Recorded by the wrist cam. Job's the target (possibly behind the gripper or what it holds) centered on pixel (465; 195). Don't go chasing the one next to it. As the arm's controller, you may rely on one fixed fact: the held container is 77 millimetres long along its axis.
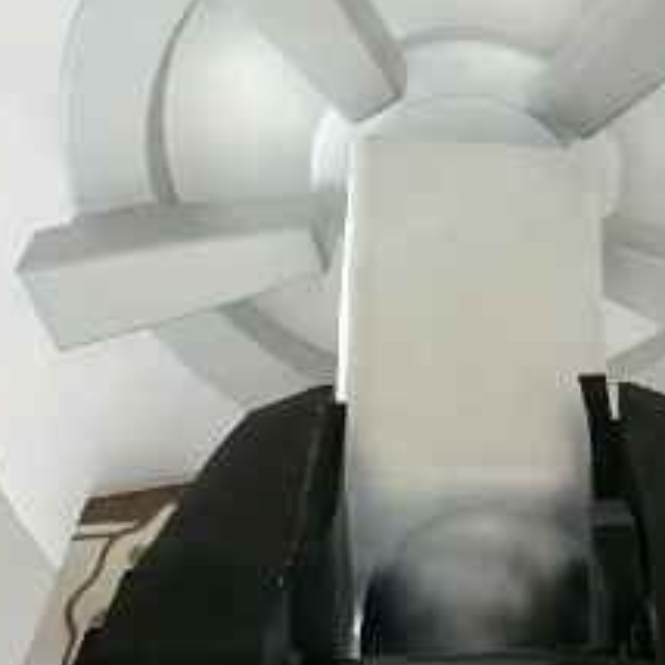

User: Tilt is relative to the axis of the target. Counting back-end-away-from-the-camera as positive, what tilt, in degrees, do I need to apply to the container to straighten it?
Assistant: -4 degrees

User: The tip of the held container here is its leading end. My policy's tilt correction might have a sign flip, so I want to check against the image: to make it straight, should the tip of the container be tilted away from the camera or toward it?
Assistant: The tip should be tilted away from the camera.

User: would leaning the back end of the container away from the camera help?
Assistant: no

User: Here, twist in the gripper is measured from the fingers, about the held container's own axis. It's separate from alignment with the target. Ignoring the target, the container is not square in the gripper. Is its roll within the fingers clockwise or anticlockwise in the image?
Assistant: Clockwise

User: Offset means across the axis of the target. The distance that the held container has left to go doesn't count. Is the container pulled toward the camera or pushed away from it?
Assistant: pulled

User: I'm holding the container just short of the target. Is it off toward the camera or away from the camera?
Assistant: It's off toward the camera.

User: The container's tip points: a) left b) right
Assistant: a
